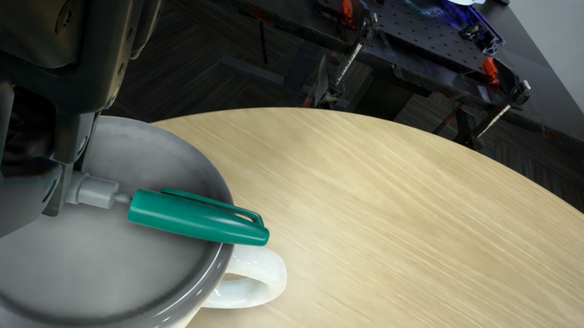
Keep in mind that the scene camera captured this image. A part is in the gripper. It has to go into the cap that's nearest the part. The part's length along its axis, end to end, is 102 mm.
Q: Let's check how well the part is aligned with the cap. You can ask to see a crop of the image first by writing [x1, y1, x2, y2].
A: [40, 150, 140, 250]
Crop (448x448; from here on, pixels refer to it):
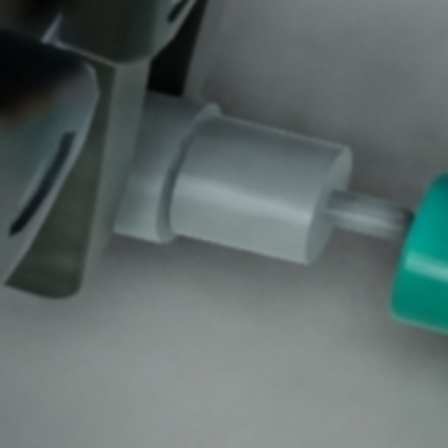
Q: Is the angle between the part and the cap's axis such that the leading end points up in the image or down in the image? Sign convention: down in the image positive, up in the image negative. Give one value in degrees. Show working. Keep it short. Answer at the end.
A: Leading end at (415, 227)
10 mm back along its center line: (283, 194)
If it were straight, that would be at (283, 194)
The difference has a component of 0.1 px down in the image
At about 13.06 px/mm, that's 0.1 / 13.06 = 0.0 mm
Its back end leans asin(0.0 / 10) = 0° that way
Answer: 0
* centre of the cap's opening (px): (417, 243)
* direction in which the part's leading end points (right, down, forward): [0.93, 0.28, 0.23]
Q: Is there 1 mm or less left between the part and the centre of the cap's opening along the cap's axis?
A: yes
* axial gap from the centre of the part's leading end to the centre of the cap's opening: 0.3 mm
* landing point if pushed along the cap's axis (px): (420, 228)
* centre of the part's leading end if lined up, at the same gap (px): (413, 242)
